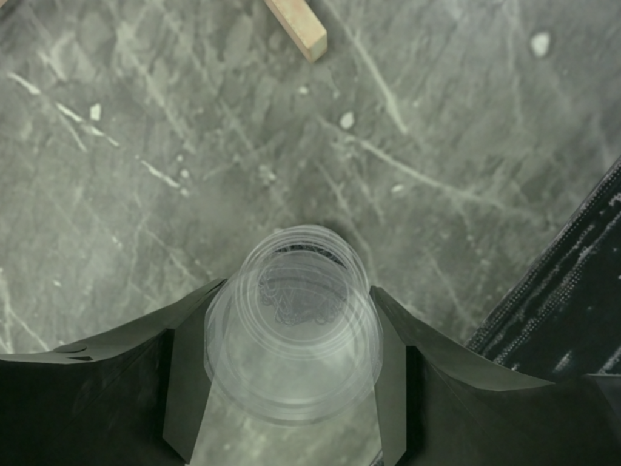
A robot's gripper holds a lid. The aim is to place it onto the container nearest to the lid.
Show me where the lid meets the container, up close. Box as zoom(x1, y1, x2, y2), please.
zoom(140, 190, 390, 440)
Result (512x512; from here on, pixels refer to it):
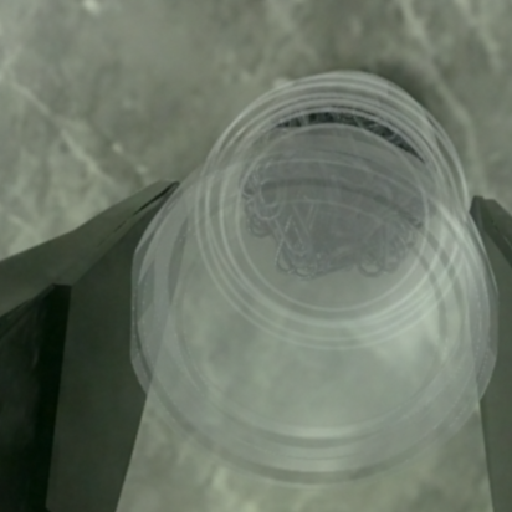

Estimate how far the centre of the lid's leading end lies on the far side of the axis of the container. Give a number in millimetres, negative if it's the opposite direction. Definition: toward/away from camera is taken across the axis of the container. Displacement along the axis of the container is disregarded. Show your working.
Leading end at (316, 292), container at (331, 220)
Gap along the axis ≈ 32.3 mm
Pushed straight on, it lands at (330, 229)
Its miss has a component of 9.4 px further from the camera
Scale that way ≈ 4.51 px/mm
Offset = 9.4 / 4.51 = 2.1 mm
Answer: 2.1

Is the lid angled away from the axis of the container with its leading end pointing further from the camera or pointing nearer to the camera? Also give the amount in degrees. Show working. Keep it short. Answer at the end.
If it were straight, the lid would be seen about 24° from end-on
It's seen about 28° from end-on
Its tail end leans 28 - 24 = 4° further from the camera, so its leading end points nearer to the camera
Answer: Nearer, 4°
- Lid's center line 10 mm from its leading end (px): (310, 322)
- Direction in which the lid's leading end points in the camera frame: [0.04, -0.21, 0.98]
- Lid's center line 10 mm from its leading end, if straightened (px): (310, 318)
